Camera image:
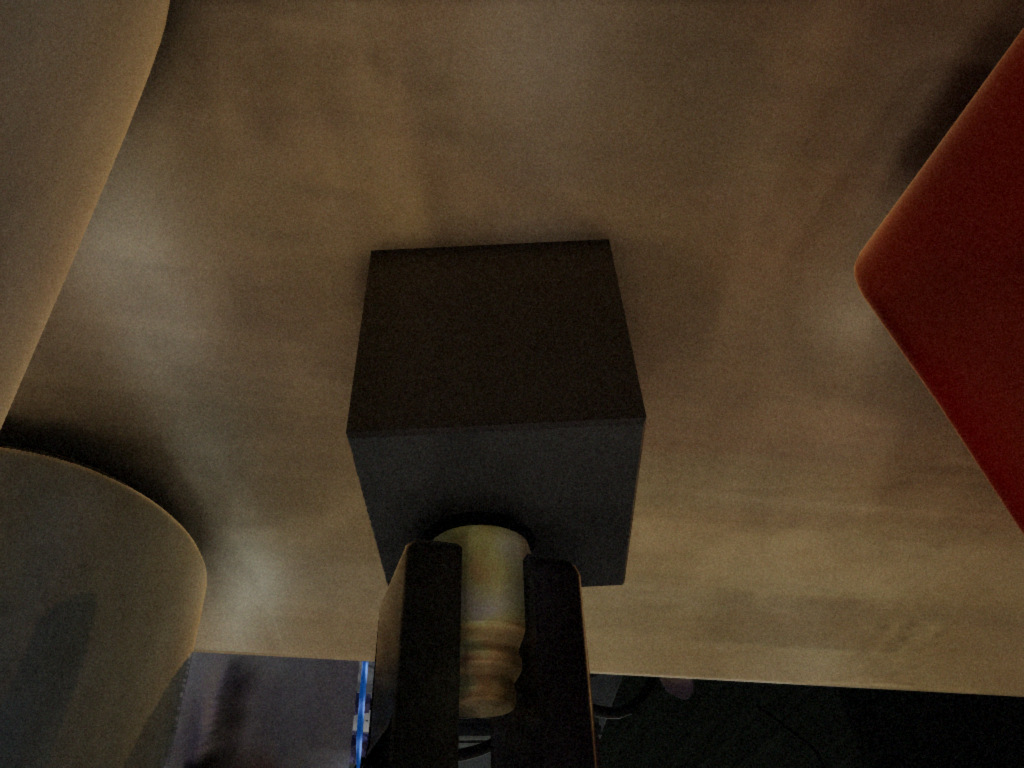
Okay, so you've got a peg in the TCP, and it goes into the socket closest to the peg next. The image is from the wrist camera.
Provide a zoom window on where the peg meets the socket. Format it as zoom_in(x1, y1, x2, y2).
zoom_in(320, 330, 740, 750)
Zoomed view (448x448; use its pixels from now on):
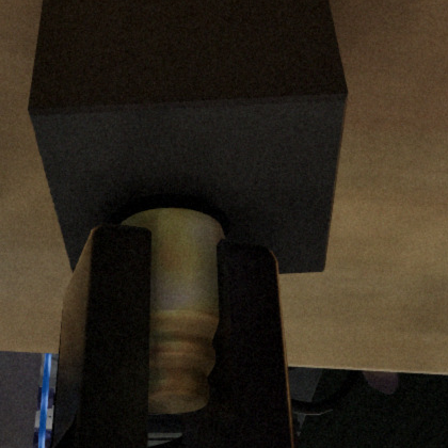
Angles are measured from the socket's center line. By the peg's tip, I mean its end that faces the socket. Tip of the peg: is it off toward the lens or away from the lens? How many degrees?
Toward the lens, 8°
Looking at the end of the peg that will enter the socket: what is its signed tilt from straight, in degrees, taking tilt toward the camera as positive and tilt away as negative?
8°
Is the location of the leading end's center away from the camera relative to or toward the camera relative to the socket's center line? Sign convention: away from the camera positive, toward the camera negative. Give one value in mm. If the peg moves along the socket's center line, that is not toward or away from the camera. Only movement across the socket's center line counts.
-5
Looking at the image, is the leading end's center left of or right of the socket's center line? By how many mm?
0 mm
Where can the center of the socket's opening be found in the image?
[168, 229]
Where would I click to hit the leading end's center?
[170, 230]
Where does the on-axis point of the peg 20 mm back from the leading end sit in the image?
[169, 397]
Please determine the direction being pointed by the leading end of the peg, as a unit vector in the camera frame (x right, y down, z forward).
[-0.02, -0.80, 0.60]
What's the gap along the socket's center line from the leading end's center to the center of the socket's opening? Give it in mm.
3 mm
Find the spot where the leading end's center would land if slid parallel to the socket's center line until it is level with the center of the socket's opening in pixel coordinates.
[169, 209]
